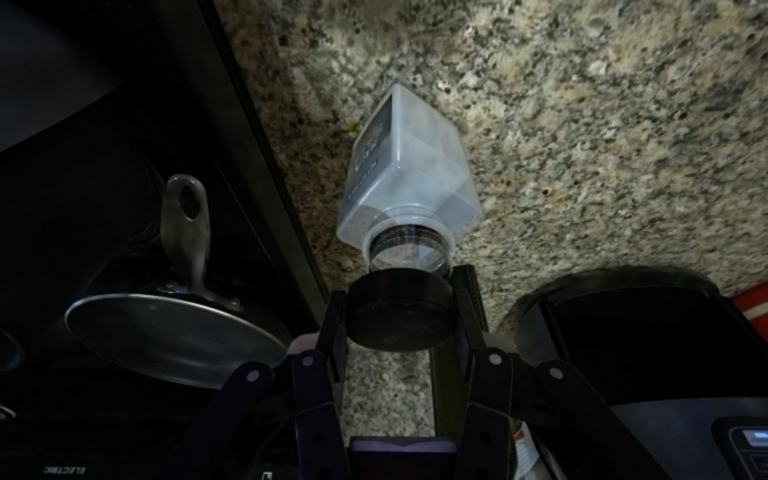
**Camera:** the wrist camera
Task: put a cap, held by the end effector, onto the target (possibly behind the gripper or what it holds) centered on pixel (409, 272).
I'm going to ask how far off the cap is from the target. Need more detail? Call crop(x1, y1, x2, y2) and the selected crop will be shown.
crop(310, 190, 490, 370)
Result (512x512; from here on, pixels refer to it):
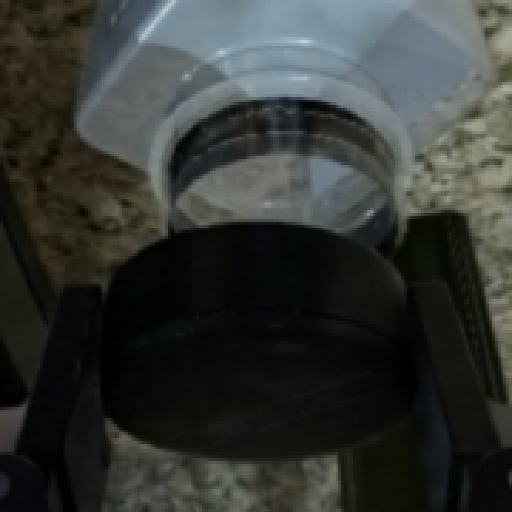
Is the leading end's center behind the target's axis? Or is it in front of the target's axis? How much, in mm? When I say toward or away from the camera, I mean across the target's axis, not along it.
1.1 mm in front
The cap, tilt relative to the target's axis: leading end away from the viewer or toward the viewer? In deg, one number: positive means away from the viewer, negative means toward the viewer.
-3
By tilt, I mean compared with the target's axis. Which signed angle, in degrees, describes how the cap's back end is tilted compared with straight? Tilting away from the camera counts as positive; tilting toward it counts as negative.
+3°
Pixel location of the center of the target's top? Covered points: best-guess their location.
[282, 233]
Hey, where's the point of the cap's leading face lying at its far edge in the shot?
[258, 372]
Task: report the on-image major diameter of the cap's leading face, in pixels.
300
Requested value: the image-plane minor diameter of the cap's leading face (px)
153
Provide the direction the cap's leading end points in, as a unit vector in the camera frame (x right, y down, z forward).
[0.02, -0.76, 0.65]
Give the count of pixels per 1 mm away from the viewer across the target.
3.1
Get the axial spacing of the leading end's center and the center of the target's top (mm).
17.5
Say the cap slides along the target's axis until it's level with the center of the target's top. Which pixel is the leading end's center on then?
[254, 230]
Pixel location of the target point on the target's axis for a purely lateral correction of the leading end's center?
[285, 308]
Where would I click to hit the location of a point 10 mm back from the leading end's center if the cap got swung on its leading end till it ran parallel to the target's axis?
[255, 354]
